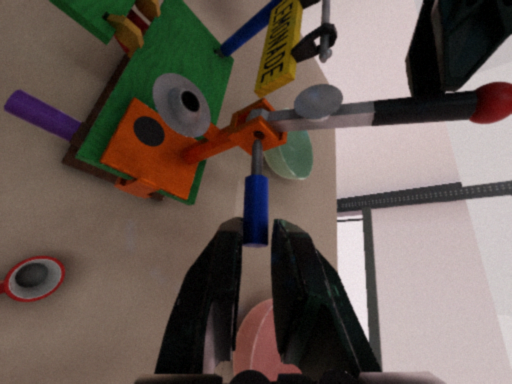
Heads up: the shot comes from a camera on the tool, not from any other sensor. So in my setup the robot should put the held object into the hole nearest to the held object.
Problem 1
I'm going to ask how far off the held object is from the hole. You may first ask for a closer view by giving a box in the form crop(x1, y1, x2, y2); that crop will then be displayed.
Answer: crop(210, 100, 310, 200)
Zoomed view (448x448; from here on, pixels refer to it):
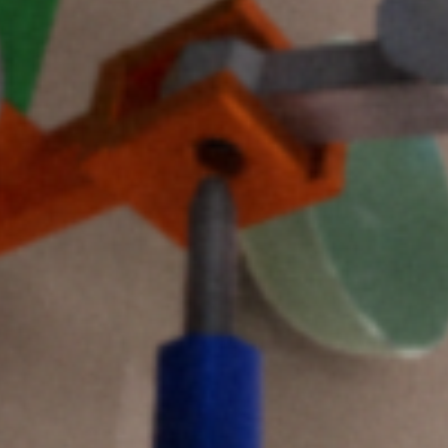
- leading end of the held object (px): (213, 182)
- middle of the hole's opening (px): (217, 158)
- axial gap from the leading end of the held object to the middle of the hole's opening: 5.2 mm
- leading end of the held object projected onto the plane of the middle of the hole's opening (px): (219, 149)

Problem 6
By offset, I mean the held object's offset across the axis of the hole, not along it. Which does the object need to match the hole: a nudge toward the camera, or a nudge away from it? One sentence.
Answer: It needs a nudge away from the camera.

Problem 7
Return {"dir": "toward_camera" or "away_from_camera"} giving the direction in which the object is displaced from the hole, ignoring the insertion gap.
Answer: {"dir": "toward_camera"}

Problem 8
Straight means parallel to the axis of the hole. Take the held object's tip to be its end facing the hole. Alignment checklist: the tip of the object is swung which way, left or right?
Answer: left

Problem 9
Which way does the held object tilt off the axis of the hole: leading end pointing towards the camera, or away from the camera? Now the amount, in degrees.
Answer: 0 degrees
